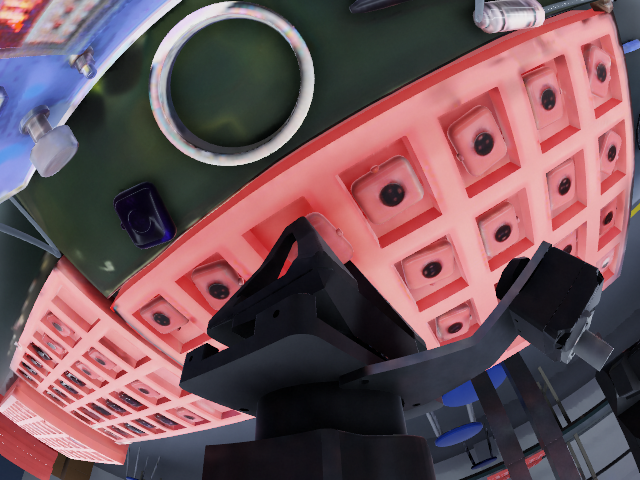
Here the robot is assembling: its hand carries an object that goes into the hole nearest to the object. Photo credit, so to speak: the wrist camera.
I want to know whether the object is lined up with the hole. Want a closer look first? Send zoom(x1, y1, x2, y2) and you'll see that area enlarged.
zoom(140, 80, 420, 360)
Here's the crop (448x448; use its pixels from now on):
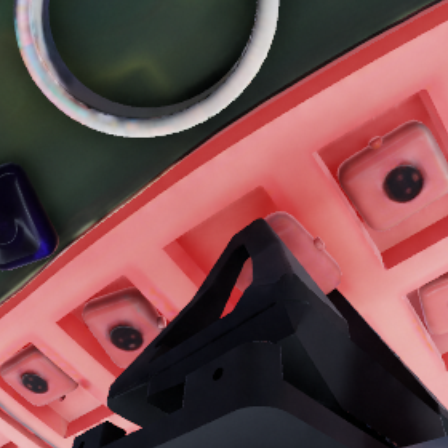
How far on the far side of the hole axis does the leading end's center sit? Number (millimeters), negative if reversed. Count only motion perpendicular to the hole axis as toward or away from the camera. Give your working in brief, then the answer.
Leading end at (280, 263), hole at (254, 272)
Gap along the axis ≈ 3.9 mm
Pushed straight in, it lands at (280, 258)
Its miss has a component of 12.9 px toward the camera
Scale that way ≈ 2.09 px/mm
Offset = 12.9 / 2.09 = 6.2 mm
Answer: -6.2
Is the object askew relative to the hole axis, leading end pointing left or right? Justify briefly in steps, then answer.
Leading end at (280, 263)
10 mm back along its center line: (283, 279)
If it were straight, that would be at (282, 278)
The difference has a component of 1.7 px right
At about 2.66 px/mm, that's 1.7 / 2.66 = 0.6 mm
Its tail end leans asin(0.6 / 10) = 3° that way, so its leading end points left
Answer: left
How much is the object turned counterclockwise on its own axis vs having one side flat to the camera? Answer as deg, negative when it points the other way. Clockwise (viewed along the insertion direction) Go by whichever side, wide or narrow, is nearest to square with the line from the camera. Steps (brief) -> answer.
Across its leading end, its midline runs from (247, 287) to (315, 238)
Square to the camera, that would run from (237, 272) to (323, 255)
So it's rolled about 30° counterclockwise
Answer: 30
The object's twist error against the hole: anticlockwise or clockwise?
The twist error is anticlockwise.
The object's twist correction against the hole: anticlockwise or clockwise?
The twist correction is clockwise.
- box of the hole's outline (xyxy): [161, 183, 341, 344]
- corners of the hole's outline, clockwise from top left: (161, 248), (261, 183), (341, 295), (249, 344)
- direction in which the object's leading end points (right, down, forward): [-0.13, -0.56, 0.82]
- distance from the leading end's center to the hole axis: 12.3 mm
